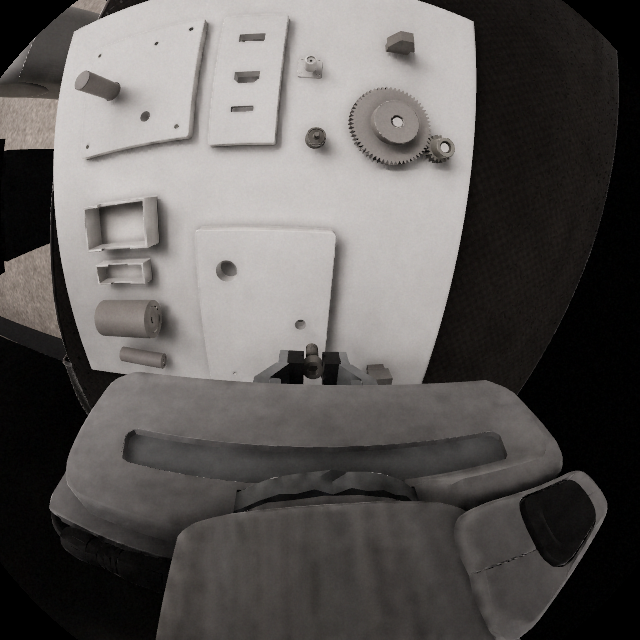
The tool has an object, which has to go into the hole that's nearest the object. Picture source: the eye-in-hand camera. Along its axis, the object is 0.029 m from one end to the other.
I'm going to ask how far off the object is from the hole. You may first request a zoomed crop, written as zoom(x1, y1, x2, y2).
zoom(250, 300, 350, 400)
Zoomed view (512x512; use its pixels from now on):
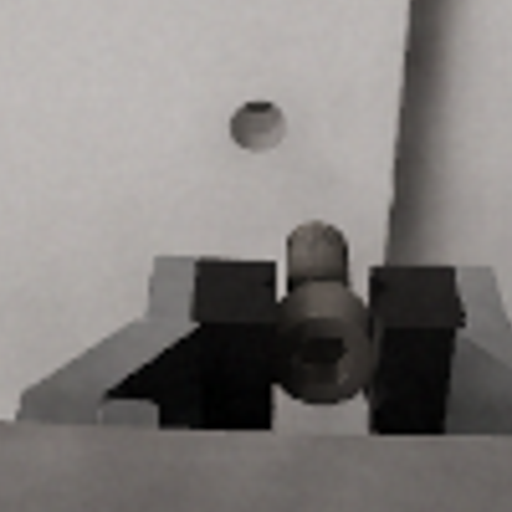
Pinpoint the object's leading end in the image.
x=317, y=246
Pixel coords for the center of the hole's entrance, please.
x=258, y=127
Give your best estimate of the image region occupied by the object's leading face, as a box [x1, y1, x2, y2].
[286, 219, 347, 273]
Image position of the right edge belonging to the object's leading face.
x=347, y=245
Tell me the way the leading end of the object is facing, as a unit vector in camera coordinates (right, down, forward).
[-0.05, -0.38, 0.92]
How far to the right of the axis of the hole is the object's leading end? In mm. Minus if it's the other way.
7.5
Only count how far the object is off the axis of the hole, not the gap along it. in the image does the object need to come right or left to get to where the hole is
left
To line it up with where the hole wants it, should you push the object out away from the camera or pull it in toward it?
Push out
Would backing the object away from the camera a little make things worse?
No
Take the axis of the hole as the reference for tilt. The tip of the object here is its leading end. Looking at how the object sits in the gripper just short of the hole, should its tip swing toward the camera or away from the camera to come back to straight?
Its tip should swing 4° toward the camera.
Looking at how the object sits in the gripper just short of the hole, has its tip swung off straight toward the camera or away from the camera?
Its tip has swung 4° away from the camera.
